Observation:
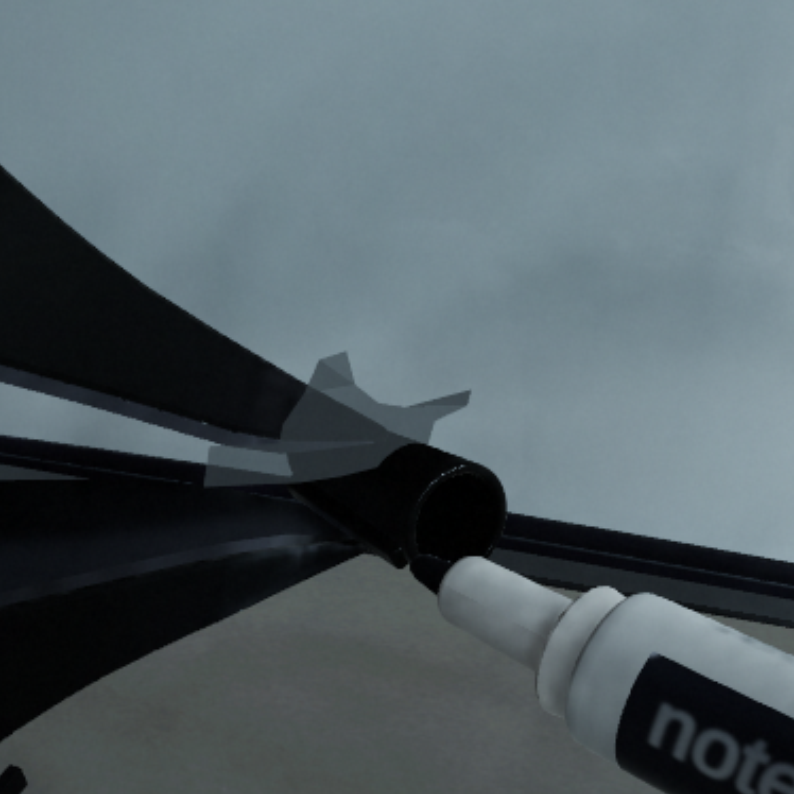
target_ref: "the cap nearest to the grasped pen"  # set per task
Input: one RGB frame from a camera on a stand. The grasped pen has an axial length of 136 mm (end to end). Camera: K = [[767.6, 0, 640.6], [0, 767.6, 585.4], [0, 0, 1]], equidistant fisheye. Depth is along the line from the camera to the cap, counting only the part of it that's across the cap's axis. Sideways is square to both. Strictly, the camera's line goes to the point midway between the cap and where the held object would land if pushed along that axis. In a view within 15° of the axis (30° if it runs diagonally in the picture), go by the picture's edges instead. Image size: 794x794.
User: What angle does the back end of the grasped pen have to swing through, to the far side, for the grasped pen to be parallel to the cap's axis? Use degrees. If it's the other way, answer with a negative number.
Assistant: -8
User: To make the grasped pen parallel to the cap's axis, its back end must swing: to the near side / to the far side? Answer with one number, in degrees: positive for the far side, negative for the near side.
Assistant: -8
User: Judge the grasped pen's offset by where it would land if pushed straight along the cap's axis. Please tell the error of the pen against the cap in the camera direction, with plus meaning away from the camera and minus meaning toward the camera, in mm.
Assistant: -5.5 mm
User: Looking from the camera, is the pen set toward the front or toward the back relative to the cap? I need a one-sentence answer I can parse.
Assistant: It is set toward the front.
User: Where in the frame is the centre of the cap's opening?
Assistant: (460, 524)
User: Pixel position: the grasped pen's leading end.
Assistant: (413, 562)
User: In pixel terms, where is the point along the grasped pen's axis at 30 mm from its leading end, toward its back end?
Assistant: (647, 684)
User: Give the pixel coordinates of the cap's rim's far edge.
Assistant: (490, 543)
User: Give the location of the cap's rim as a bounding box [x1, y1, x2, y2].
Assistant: [417, 474, 499, 571]
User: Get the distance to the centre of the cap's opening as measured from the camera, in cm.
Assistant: 8.8 cm
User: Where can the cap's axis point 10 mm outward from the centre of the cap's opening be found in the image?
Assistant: (515, 554)
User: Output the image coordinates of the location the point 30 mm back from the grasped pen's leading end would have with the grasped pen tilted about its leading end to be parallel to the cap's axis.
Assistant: (615, 692)
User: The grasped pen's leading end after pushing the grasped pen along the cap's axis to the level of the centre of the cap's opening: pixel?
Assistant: (399, 553)
